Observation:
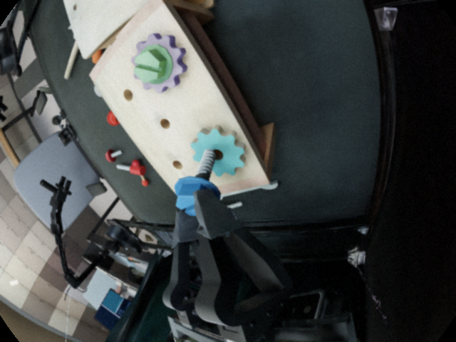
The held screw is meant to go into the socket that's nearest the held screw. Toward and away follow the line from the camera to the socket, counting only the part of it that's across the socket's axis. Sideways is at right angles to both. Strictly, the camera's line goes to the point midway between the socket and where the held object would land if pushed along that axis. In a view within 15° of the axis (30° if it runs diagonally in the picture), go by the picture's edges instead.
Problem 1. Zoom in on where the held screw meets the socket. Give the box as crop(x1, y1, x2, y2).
crop(170, 110, 270, 210)
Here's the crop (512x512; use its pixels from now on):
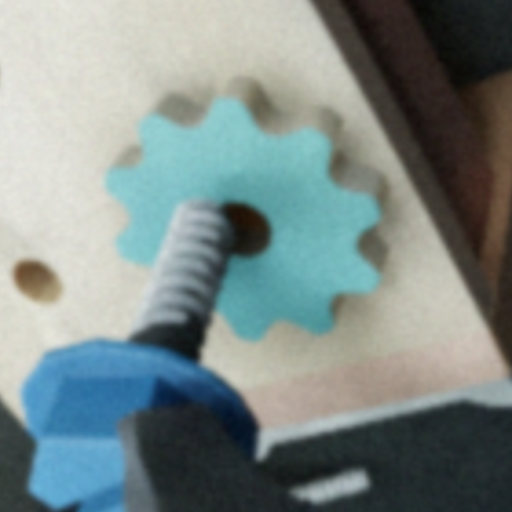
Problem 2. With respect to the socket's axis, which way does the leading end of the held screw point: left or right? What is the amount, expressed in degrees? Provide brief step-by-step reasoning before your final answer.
Leading end at (203, 220)
50 mm back along its center line: (128, 446)
If it were straight, that would be at (85, 421)
The difference has a component of 49.1 px right
At about 7.2 px/mm, that's 49.1 / 7.2 = 6.8 mm
Its tail end leans asin(6.8 / 50) = 8° that way, so its leading end points left
Final answer: 8° left
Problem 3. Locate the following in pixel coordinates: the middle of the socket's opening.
(239, 230)
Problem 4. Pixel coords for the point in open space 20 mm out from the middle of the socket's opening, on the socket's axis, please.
(203, 298)
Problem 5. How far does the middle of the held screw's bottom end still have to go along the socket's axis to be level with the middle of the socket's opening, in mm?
4.3 mm
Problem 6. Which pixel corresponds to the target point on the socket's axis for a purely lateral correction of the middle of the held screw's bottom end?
(232, 244)
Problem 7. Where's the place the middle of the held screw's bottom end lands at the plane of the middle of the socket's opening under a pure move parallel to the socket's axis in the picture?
(211, 207)
